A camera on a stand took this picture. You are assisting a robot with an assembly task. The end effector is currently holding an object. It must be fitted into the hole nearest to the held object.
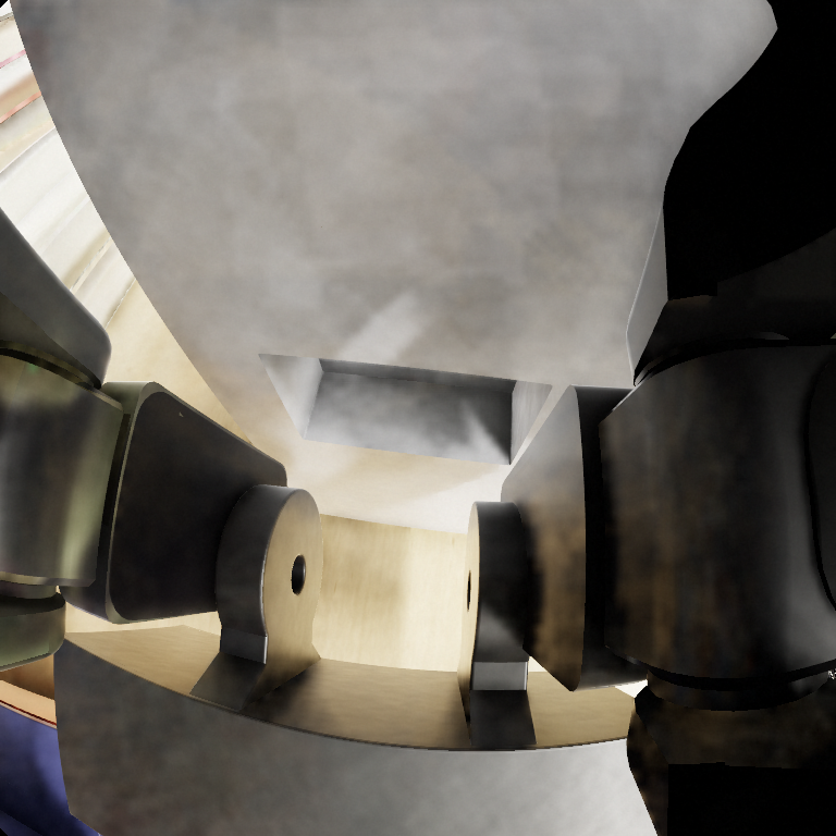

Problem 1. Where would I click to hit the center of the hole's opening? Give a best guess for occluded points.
(402, 417)

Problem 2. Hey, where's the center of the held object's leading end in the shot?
(388, 497)

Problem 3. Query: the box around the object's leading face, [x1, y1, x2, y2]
[251, 476, 528, 510]

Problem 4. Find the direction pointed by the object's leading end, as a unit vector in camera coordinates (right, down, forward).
[0.07, -0.92, 0.38]

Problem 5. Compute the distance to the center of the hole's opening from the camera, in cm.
5.8 cm

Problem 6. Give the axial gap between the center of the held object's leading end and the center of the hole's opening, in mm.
11 mm

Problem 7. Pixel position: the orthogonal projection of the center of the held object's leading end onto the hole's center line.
(389, 492)

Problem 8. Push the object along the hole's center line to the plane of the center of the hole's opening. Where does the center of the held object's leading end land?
(400, 424)

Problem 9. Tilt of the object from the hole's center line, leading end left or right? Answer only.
left

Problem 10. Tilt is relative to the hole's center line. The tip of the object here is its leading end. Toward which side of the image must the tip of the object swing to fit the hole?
Right

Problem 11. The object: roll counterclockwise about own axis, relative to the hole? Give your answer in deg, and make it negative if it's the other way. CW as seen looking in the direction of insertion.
2

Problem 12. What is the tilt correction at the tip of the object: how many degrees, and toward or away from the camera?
6° away from the camera

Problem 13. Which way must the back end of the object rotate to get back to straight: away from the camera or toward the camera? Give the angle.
Toward the camera, 6°

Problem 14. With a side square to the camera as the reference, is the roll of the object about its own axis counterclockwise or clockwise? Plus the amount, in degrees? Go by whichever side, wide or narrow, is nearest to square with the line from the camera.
counterclockwise, 8°

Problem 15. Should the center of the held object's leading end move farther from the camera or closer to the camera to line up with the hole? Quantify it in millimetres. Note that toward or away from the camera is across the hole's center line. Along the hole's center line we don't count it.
closer, 2 mm
